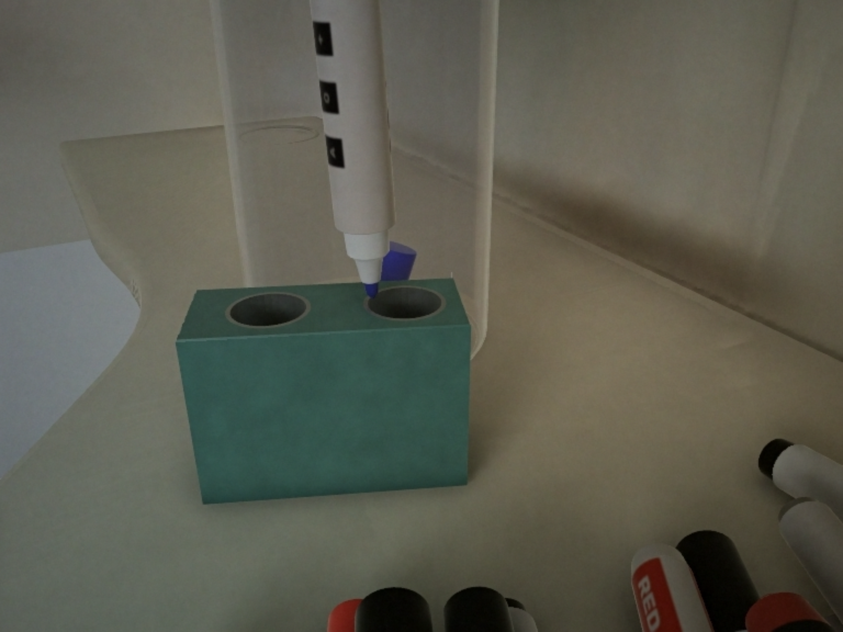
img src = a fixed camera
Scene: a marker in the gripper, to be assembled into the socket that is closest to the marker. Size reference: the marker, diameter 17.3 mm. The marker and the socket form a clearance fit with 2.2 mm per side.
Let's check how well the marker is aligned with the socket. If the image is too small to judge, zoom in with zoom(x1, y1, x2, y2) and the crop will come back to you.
zoom(260, 110, 580, 430)
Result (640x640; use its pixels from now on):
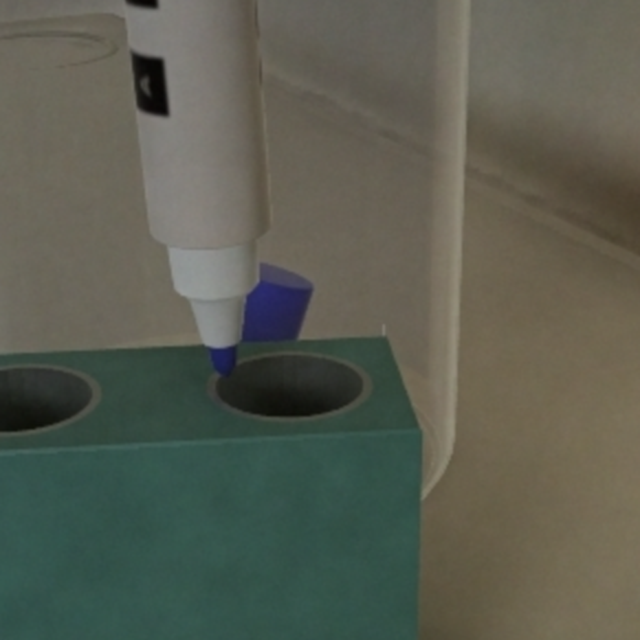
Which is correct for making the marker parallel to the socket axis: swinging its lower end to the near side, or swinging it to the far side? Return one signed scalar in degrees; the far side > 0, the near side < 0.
-2
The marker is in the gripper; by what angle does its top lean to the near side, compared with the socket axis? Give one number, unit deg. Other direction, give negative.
2
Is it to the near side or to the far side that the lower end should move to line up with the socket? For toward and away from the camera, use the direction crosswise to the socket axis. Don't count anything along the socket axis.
near side
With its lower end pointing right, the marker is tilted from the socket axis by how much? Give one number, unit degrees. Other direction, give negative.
3
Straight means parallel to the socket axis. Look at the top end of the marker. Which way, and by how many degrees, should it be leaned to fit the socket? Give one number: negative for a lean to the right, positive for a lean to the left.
-3°
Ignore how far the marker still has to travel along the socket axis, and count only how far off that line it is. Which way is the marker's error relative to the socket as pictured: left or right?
Left
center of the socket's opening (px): (289, 384)
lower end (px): (225, 376)
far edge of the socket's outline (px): (287, 355)
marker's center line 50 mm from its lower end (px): (194, 39)
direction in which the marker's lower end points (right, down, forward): [0.05, 0.88, 0.47]
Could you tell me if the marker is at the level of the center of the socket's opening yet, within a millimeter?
yes
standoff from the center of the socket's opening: 0 mm
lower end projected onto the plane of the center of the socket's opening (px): (225, 378)
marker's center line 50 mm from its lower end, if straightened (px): (212, 35)
